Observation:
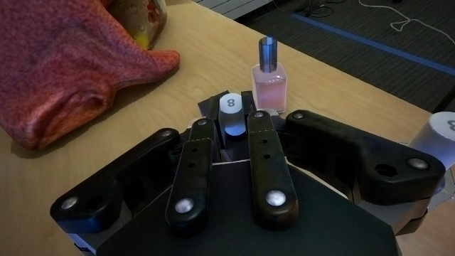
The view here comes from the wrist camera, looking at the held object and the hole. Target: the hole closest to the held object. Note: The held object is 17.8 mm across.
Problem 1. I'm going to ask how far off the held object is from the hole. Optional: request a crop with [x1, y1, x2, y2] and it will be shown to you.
[180, 70, 280, 170]
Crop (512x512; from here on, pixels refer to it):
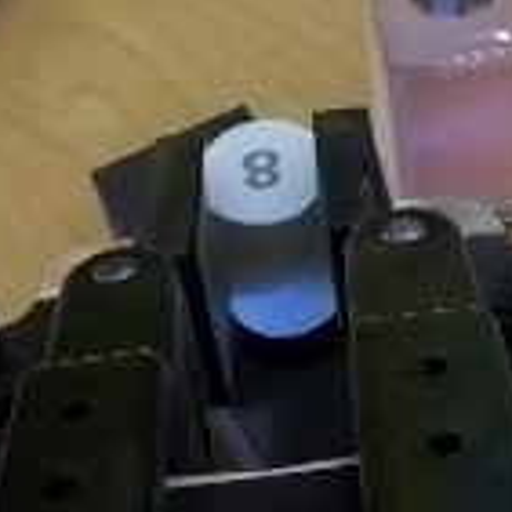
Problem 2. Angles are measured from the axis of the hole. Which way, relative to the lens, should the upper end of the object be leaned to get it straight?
Away from the lens
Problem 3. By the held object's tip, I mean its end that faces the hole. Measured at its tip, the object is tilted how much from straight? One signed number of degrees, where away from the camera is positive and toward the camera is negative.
+9°
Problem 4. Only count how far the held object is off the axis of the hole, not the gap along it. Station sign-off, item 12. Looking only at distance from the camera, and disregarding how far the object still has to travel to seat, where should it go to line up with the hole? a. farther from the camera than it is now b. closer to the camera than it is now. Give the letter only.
b
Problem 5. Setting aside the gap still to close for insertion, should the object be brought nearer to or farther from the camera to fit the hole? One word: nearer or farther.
nearer
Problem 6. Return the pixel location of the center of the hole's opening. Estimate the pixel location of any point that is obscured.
(294, 317)
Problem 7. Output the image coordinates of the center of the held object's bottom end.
(285, 284)
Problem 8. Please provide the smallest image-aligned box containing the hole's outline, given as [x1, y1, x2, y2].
[230, 268, 359, 369]
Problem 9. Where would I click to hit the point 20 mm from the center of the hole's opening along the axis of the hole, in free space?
(275, 223)
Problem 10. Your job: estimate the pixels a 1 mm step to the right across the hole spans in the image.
6.8
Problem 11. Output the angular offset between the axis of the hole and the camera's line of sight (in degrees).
40°
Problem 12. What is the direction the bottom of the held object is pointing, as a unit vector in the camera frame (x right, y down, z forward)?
[0.14, 0.52, 0.84]
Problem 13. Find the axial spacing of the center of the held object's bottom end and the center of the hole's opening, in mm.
4 mm
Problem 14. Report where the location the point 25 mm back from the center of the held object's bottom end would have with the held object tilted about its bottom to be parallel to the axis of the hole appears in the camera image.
(259, 160)
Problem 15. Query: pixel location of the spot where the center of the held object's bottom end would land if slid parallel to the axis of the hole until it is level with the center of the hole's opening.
(288, 300)
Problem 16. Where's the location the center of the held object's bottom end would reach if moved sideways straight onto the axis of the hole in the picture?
(291, 301)
